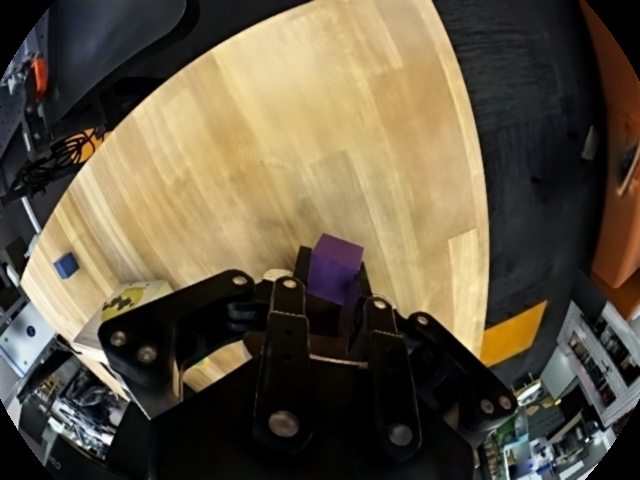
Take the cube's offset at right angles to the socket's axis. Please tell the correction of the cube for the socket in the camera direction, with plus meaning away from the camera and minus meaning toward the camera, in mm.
-13.2 mm

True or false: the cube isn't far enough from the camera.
False

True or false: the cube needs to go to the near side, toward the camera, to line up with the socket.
True

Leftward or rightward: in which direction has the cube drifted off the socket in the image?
Rightward

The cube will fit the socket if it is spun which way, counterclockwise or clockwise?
counterclockwise

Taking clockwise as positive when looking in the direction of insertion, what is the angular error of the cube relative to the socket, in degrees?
13°

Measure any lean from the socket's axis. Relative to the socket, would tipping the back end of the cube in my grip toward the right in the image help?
No

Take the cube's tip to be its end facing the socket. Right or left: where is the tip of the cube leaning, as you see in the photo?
left

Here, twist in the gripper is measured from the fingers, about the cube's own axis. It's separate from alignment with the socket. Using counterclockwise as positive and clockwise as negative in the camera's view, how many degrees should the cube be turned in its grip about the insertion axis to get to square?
+12°

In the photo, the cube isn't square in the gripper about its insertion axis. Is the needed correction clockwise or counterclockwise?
Counterclockwise
